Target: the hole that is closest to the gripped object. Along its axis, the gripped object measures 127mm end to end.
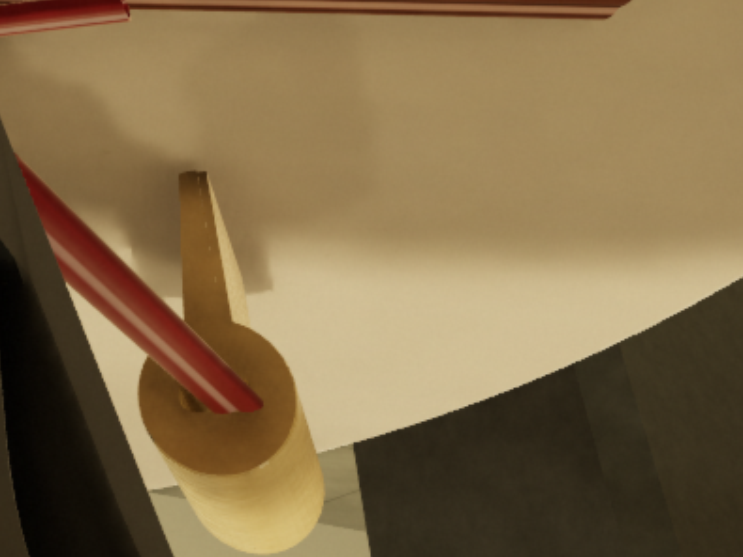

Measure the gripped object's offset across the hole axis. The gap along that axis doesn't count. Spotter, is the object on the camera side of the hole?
Yes
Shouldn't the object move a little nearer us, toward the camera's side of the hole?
No
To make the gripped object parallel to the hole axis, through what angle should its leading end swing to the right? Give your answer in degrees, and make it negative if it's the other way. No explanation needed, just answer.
-9
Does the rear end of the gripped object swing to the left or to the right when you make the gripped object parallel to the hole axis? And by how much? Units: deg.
9° right
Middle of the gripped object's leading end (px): (236, 404)
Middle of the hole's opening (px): (215, 394)
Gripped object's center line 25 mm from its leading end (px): (164, 337)
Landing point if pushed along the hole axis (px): (241, 416)
